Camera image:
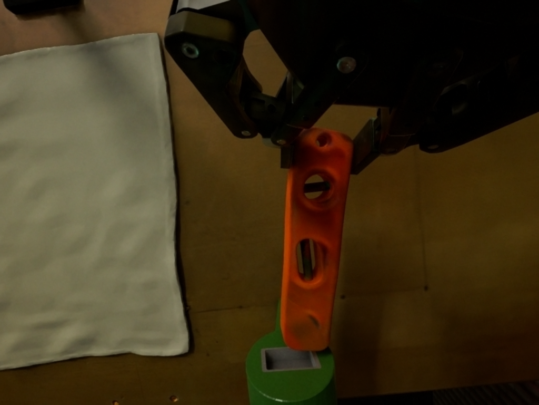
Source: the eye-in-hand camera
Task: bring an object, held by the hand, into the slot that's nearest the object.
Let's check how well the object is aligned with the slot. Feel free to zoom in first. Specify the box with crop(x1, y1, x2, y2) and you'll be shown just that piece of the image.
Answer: crop(150, 125, 430, 405)
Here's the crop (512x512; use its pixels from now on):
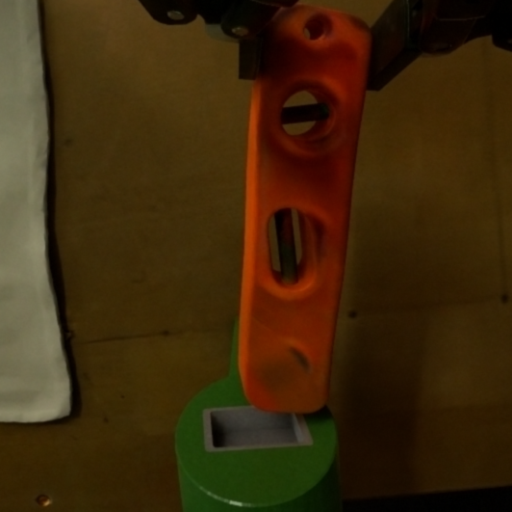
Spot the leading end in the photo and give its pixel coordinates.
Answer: (280, 399)
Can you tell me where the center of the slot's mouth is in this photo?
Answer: (254, 425)
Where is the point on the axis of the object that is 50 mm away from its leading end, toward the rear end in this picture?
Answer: (288, 297)
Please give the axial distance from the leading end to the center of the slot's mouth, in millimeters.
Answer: 10.8 mm
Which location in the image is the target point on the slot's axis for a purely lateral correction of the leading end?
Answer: (252, 403)
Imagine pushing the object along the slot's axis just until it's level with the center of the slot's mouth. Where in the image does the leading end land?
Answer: (282, 420)
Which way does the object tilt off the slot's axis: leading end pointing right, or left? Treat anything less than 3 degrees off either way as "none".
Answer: left
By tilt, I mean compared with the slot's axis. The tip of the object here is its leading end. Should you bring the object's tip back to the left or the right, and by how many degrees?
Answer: The right, 8°
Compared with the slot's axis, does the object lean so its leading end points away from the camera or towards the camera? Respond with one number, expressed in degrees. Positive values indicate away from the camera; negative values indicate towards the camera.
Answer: +2
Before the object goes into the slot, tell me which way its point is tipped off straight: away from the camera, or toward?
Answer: Away
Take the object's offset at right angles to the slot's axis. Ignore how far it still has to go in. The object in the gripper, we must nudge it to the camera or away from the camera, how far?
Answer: To the camera, 2.0 mm.
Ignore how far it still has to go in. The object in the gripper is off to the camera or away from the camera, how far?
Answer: Away from the camera, 2.0 mm.
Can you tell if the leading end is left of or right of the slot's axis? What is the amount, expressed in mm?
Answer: right, 12.7 mm
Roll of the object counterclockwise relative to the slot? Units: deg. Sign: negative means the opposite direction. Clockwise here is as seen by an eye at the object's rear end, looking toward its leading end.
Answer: +1
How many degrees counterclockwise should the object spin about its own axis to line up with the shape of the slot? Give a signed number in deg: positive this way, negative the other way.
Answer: -1
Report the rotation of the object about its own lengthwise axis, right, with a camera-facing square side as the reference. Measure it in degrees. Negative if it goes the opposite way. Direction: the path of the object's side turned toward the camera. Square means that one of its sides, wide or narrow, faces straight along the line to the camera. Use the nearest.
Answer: +12
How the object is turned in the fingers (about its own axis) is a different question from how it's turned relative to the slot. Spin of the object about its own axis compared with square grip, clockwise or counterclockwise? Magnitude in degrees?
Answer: counterclockwise, 1 degree
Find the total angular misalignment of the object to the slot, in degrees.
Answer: 9 degrees
